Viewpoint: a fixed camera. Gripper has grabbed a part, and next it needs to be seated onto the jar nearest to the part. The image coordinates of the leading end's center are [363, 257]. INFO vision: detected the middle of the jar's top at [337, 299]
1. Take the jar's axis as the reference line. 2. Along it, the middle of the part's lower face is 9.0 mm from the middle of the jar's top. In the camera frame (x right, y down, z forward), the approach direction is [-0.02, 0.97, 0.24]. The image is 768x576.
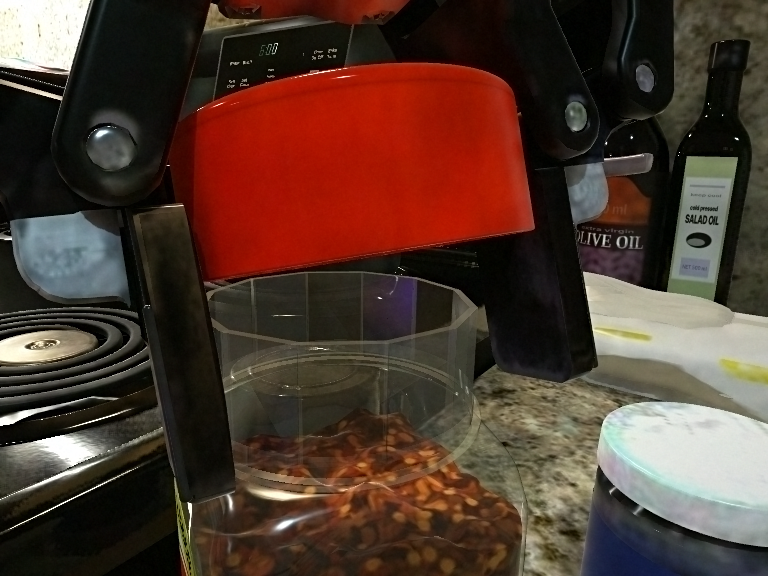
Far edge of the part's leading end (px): [364, 258]
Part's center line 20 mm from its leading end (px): [344, 138]
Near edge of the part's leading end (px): [362, 255]
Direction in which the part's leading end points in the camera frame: [0.16, 0.99, 0.05]
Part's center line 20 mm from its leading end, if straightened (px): [365, 133]
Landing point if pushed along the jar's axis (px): [363, 308]
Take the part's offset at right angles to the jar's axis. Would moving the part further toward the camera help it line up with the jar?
No
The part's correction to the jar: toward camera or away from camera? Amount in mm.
Away from camera, 6 mm.
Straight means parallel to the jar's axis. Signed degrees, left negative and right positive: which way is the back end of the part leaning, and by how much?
-10°
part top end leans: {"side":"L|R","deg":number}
{"side":"L","deg":10}
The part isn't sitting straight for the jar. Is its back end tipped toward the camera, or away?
Away
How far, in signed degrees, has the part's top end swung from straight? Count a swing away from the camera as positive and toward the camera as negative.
+11°
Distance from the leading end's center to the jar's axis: 0.008 m
